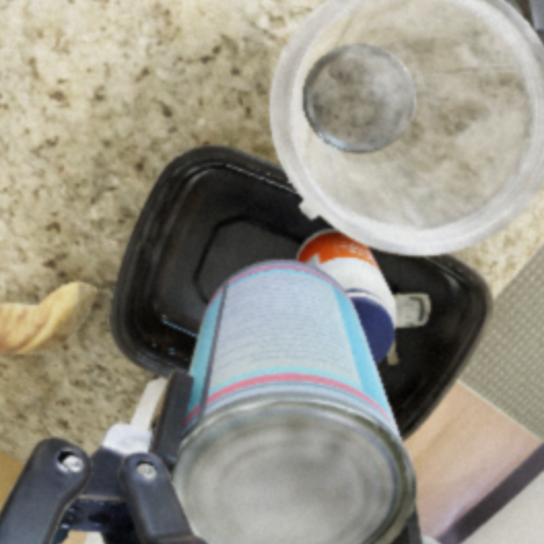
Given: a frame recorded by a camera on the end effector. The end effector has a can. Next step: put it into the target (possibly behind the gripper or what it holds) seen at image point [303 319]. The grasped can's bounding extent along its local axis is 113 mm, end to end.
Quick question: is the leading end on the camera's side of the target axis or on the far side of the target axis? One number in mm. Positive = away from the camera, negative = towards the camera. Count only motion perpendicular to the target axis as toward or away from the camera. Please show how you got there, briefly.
Leading end at (280, 332), target at (303, 319)
Gap along the axis ≈ 71.1 mm
Pushed straight in, it lands at (278, 277)
Its miss has a component of 43.2 px towards the camera
Scale that way ≈ 1.54 px/mm
Offset = 43.2 / 1.54 = 28.1 mm
=> -28.1

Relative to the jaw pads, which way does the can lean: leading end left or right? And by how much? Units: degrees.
0°

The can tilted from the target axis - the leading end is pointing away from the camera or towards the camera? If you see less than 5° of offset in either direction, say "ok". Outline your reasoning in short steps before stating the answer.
If it were straight, the can would be seen about 27° from end-on
It's seen about 26° from end-on
Its back end leans 27 - 26 = 1° towards the camera, so its leading end points away from the camera
=> ok
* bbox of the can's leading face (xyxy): [203, 258, 357, 397]
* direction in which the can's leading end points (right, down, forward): [-0.09, -0.50, 0.86]
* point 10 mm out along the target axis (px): (304, 326)
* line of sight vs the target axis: 26°
